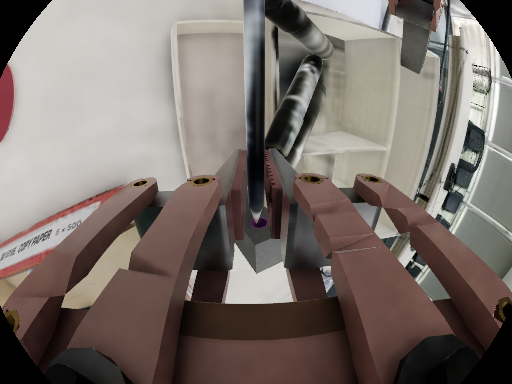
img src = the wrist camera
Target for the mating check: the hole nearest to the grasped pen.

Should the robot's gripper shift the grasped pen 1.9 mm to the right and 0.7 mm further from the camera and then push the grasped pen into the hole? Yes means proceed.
No. Tilt the grasped pen's tail end 9 deg further from the camera, pivoting on its leading end. Then make that move, and push it straight in.
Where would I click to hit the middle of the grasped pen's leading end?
(256, 222)
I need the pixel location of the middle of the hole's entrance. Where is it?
(259, 222)
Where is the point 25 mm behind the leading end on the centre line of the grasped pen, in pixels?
(256, 197)
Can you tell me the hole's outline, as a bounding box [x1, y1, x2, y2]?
[251, 217, 266, 227]
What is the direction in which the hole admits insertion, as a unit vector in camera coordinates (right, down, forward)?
[0.02, 0.87, 0.50]
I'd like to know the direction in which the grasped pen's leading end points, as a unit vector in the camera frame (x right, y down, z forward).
[0.01, 0.78, 0.63]
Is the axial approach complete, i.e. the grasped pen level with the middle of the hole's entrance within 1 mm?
Yes
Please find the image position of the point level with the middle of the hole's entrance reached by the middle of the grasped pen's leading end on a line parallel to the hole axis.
(256, 223)
